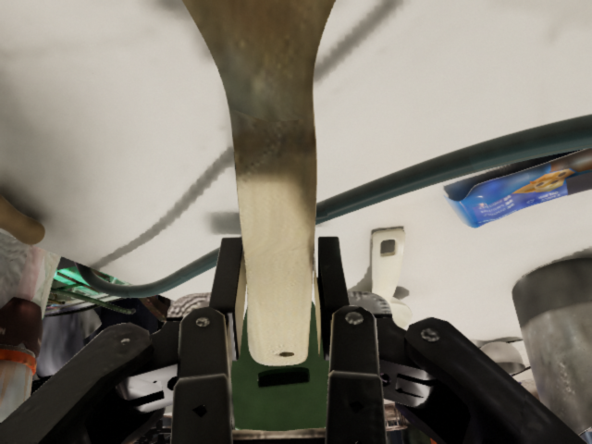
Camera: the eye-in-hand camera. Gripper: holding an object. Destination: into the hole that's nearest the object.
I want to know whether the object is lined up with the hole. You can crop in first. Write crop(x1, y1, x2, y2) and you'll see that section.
crop(220, 280, 360, 420)
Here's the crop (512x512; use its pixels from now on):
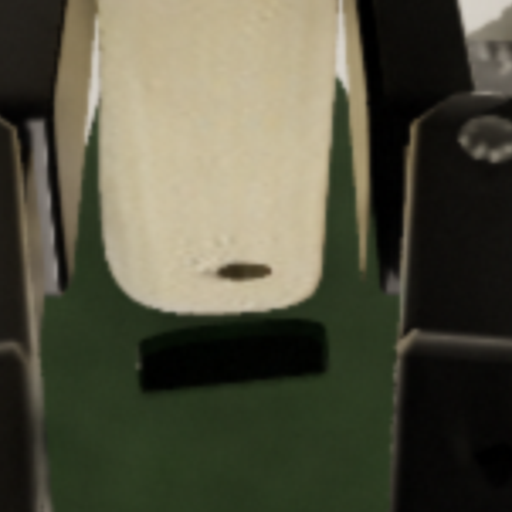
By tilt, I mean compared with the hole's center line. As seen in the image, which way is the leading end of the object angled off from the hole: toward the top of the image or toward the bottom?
bottom
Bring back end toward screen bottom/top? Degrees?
Toward screen bottom, 7°
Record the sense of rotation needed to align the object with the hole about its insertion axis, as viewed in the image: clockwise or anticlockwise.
anticlockwise
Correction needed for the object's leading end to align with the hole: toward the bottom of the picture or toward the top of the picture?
down
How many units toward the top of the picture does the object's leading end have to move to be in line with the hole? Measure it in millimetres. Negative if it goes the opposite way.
-2.4
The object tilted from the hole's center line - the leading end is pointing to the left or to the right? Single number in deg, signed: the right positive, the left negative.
1
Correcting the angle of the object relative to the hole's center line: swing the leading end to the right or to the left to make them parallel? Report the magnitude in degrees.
left, 1 deg
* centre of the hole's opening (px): [232, 352]
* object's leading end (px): [220, 294]
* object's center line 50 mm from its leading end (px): [212, 156]
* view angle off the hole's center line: 10 deg
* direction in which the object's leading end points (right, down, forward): [-0.01, 0.56, 0.83]
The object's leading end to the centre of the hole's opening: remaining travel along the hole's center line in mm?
Can't tell exactly when looking along the axis: probably 14 to 45 mm. A side view would settle it.
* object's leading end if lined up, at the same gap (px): [234, 312]
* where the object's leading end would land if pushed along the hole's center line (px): [219, 336]
